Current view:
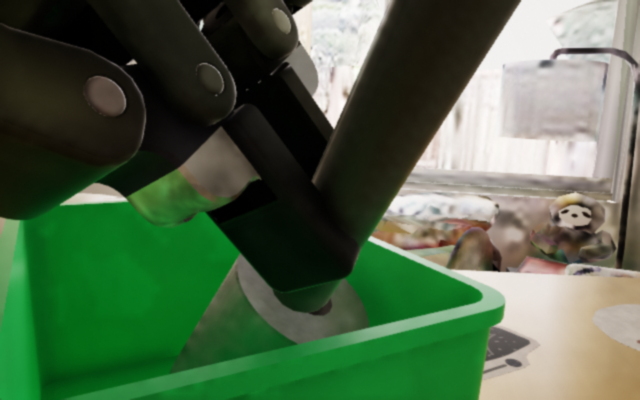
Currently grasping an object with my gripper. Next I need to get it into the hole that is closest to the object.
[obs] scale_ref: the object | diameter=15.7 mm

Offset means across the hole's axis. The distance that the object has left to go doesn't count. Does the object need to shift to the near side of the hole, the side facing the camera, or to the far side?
far

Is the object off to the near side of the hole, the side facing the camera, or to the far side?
near

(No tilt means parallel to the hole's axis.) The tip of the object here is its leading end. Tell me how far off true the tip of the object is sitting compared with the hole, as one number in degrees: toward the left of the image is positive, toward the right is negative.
-4°

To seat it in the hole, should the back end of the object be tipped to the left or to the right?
right

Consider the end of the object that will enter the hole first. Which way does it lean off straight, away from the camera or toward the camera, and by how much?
Away from the camera, 22°
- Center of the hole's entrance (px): (306, 292)
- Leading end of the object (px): (299, 287)
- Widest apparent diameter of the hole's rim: 60 px
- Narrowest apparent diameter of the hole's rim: 33 px
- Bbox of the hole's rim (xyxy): [279, 270, 332, 315]
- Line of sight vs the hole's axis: 57°
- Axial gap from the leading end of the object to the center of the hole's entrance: 7 mm
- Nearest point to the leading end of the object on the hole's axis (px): (318, 275)
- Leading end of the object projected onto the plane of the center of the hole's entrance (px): (287, 305)
